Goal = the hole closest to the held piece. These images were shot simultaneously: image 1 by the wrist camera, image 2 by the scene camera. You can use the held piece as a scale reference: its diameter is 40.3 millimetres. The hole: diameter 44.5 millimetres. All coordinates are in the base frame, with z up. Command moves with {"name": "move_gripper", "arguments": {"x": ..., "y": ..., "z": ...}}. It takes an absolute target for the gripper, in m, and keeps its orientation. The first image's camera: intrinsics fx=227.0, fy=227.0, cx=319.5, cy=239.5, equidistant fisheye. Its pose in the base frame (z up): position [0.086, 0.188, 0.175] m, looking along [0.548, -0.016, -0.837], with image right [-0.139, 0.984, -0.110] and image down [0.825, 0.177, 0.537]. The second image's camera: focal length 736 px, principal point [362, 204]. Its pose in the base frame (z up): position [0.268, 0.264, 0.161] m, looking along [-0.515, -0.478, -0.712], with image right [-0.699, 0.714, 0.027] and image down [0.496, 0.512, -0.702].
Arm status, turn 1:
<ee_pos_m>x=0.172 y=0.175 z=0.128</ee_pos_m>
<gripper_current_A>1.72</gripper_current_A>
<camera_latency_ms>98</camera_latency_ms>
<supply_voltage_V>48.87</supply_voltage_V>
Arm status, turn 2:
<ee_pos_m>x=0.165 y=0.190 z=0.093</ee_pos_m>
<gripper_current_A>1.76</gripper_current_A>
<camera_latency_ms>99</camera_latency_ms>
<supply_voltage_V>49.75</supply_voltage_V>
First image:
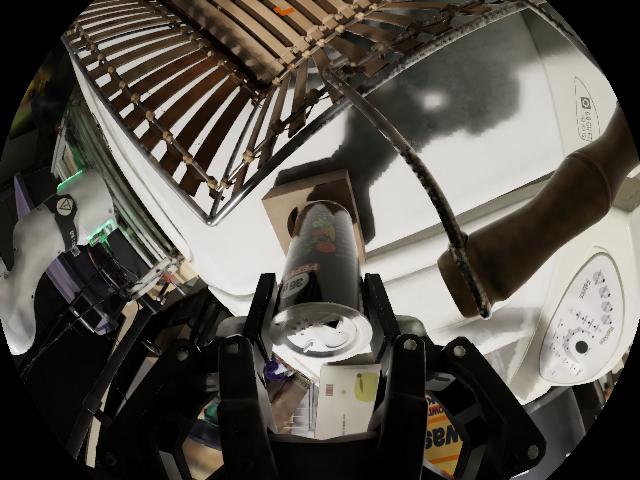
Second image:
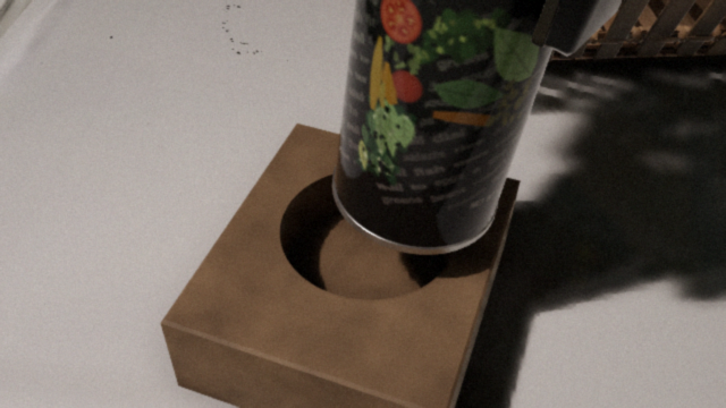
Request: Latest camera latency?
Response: 99 ms

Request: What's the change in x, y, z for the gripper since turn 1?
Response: x=-0.007 y=0.015 z=-0.035

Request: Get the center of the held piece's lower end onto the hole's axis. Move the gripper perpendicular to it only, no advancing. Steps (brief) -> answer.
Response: Now at x=0.165 y=0.190 z=0.093
Move by x=0.009 y=-0.006 z=0.000
x: 0.165 + 0.009 = 0.174
y: 0.190 - 0.006 = 0.184
z: 0.093 + 0.000 = 0.093
=> {"name": "move_gripper", "arguments": {"x": 0.174, "y": 0.184, "z": 0.093}}
